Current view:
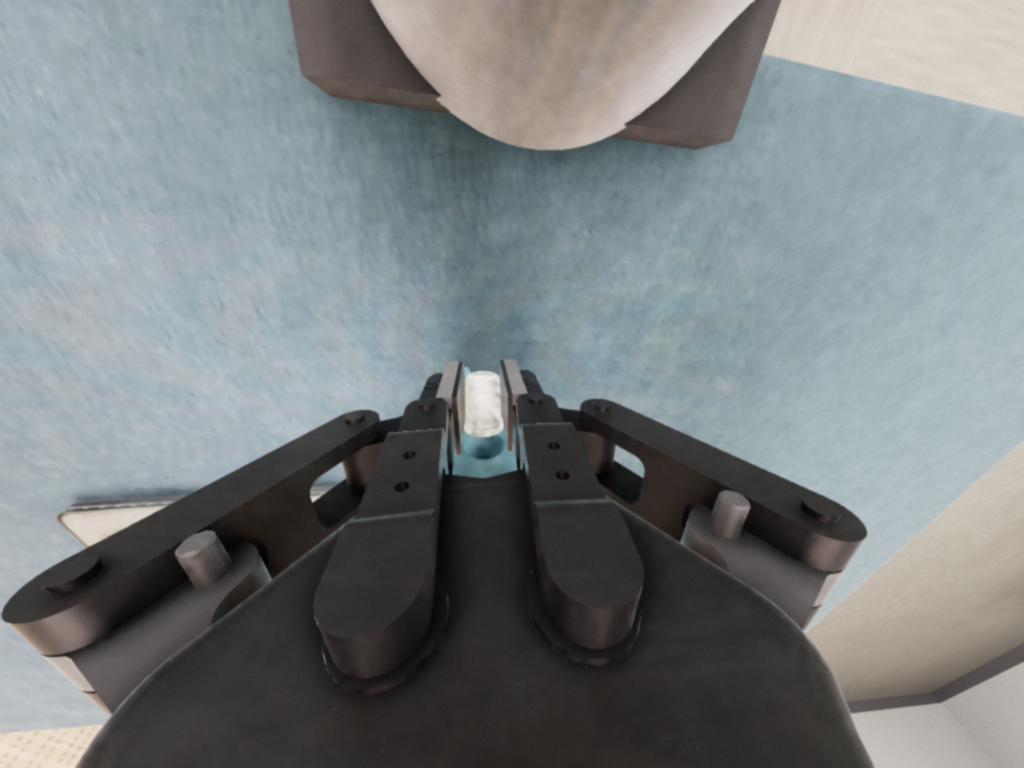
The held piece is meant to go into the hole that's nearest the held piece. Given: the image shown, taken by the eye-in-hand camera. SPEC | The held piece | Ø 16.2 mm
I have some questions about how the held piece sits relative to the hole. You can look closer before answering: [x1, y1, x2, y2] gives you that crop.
[410, 360, 530, 480]
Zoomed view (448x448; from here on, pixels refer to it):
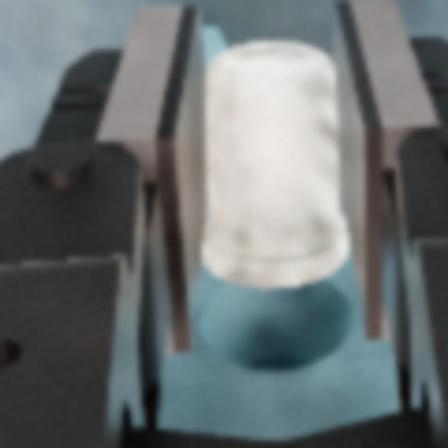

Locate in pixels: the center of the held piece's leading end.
[275, 253]

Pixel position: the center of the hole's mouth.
[276, 317]

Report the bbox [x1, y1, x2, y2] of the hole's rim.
[199, 270, 352, 371]

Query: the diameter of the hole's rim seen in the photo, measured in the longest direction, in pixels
153 px

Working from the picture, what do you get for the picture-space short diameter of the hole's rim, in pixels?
101 px

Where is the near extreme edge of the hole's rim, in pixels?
[277, 371]

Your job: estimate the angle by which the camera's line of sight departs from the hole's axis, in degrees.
50 degrees

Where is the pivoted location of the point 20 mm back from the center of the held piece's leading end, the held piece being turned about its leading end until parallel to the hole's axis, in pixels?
[272, 98]

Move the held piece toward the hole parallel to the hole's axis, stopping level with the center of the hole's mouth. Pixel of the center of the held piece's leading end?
[277, 316]

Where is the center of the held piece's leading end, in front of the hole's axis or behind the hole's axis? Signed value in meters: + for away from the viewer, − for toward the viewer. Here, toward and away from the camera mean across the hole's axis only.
0.000

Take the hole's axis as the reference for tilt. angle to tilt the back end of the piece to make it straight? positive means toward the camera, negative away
+10°

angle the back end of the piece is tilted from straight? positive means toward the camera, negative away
-10°

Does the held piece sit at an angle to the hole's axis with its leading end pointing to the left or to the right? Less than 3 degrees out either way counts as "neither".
neither
